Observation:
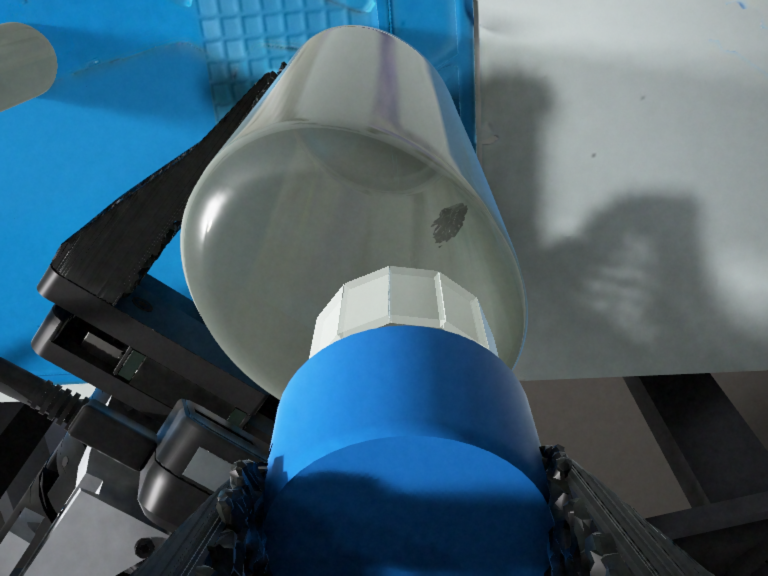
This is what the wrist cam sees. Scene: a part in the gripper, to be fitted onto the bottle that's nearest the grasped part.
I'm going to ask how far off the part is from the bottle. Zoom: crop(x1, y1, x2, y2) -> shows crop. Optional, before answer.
crop(250, 176, 650, 576)
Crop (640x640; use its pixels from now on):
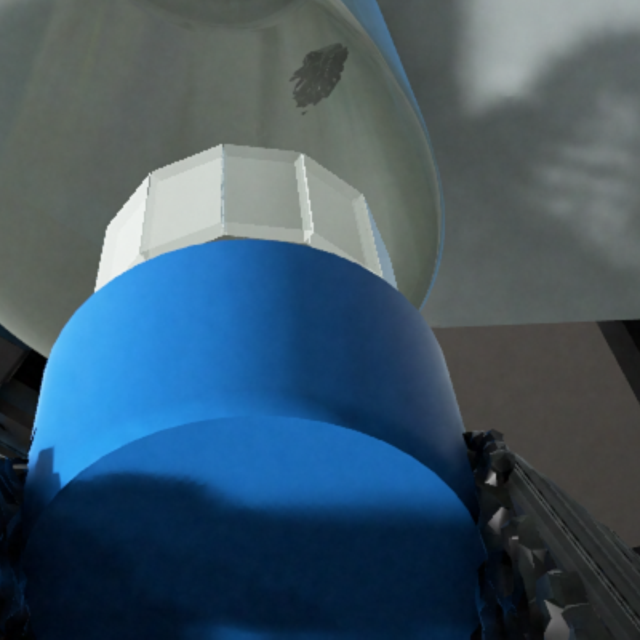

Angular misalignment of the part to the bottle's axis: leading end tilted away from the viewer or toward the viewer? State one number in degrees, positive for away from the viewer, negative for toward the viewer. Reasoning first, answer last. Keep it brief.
If it were straight, the part would be seen about 37° from end-on
It's seen about 40° from end-on
Its tail end leans 40 - 37 = 3° away from the viewer, so its leading end points toward the viewer
Final answer: -3

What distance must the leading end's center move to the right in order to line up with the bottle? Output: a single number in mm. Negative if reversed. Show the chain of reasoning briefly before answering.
Leading end at (245, 412), bottle at (246, 367)
Gap along the axis ≈ 7.3 mm
Pushed straight on, it lands at (244, 367)
Its miss has a component of 2.2 px to the left
Scale that way ≈ 10.12 px/mm
Offset = 2.2 / 10.12 = 0.2 mm
Final answer: 0.2

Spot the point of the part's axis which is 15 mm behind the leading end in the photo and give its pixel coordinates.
(251, 533)

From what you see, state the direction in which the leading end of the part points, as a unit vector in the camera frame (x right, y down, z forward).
[-0.01, -0.49, 0.87]

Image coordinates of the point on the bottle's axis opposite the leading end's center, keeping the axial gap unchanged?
(248, 412)

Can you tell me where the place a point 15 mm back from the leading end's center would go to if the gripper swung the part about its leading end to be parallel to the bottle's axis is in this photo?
(249, 525)
